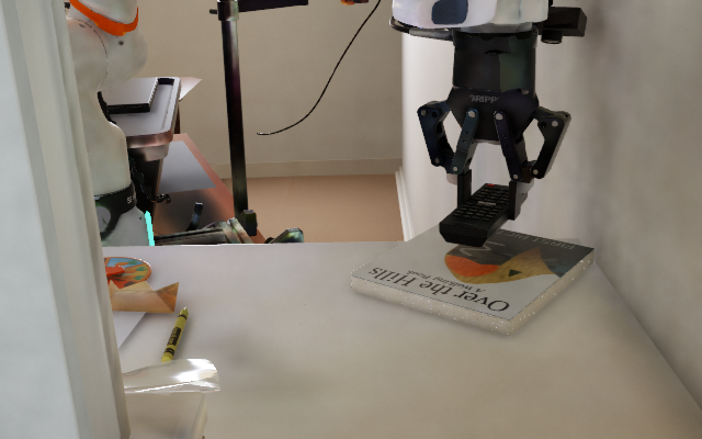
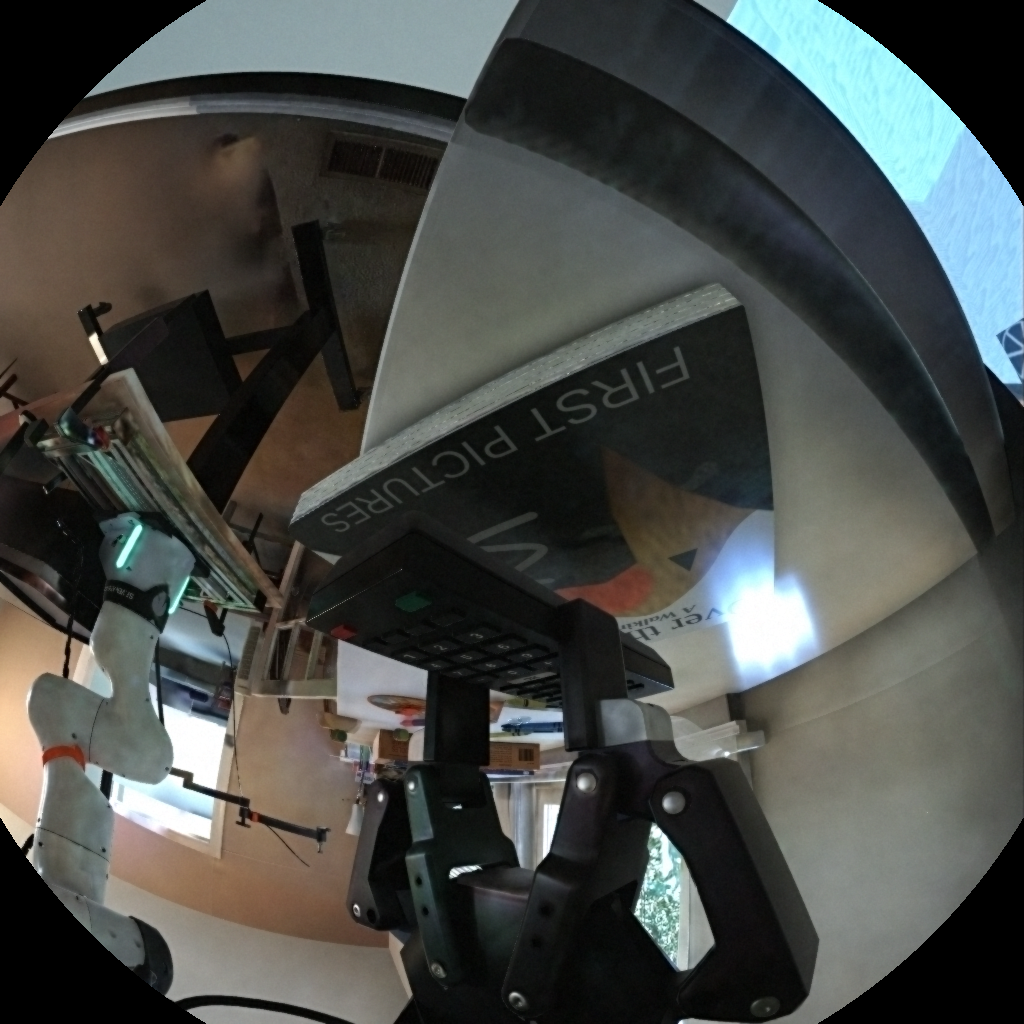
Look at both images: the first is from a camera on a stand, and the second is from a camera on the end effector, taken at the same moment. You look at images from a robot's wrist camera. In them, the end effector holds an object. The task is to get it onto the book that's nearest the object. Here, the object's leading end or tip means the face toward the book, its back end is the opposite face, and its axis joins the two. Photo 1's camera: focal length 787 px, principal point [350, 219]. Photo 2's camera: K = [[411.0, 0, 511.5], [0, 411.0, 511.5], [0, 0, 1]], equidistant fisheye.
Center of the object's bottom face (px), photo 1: [485, 223]
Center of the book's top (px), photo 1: [474, 260]
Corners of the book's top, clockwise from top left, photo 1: [346, 274], [448, 217], [595, 248], [510, 319]
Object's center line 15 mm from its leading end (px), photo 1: [485, 208]
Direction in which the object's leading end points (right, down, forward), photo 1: [0.02, 0.94, 0.35]
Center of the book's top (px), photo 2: [583, 584]
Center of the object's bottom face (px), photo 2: [531, 619]
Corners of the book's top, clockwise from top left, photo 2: [279, 529], [745, 302], [774, 606], [522, 670]
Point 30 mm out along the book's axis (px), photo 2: [589, 653]
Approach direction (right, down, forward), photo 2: [0.01, -0.78, 0.63]
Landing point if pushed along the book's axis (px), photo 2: [530, 552]
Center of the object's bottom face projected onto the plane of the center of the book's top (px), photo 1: [484, 248]
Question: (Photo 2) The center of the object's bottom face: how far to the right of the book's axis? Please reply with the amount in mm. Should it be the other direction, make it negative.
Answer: -19.2
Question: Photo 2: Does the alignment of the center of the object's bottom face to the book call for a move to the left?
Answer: No
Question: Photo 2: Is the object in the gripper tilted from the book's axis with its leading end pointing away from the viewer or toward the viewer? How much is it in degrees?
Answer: 0°
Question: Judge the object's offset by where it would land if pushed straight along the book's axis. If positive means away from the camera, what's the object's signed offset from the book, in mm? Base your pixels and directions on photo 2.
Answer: -26.4 mm
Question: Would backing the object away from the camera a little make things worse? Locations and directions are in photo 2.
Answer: No
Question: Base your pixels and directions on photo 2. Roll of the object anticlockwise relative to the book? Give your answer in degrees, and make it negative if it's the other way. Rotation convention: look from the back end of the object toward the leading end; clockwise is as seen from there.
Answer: +9
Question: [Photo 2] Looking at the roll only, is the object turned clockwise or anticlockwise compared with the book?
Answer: Anticlockwise
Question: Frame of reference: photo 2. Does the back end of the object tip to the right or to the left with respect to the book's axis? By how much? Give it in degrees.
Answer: 1° right
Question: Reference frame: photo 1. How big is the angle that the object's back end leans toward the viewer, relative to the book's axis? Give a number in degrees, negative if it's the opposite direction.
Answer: +1
